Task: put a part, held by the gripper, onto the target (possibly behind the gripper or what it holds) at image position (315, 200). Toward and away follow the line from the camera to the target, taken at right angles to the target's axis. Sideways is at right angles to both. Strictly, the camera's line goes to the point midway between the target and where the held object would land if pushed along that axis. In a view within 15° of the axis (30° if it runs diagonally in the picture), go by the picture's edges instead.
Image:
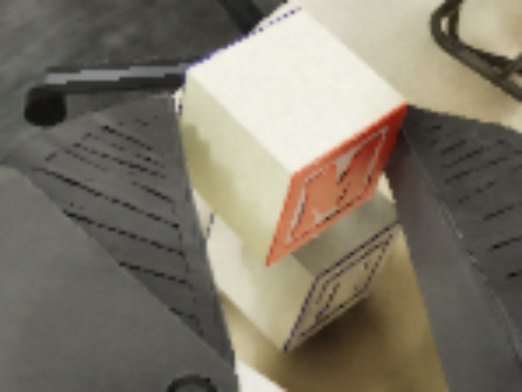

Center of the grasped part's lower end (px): (272, 181)
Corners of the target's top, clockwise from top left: (218, 184), (313, 129), (409, 215), (317, 280)
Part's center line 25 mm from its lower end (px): (294, 99)
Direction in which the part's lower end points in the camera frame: [-0.03, 0.71, 0.71]
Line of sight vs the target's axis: 42°
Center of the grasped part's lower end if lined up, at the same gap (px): (328, 166)
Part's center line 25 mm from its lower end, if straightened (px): (300, 94)
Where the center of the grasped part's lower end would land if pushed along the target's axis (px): (260, 216)
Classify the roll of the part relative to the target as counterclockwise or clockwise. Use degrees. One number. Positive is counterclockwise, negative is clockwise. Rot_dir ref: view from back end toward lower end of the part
-2
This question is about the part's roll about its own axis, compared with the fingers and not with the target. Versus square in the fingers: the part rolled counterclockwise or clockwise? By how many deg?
Counterclockwise, 35°
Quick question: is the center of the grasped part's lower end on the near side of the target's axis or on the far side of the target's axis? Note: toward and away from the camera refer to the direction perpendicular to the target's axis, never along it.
Near side
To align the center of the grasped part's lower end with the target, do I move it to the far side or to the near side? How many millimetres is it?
Far side, 9.3 mm
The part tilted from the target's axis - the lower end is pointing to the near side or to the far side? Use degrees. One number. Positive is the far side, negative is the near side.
+4
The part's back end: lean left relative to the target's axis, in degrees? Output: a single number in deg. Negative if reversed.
+2
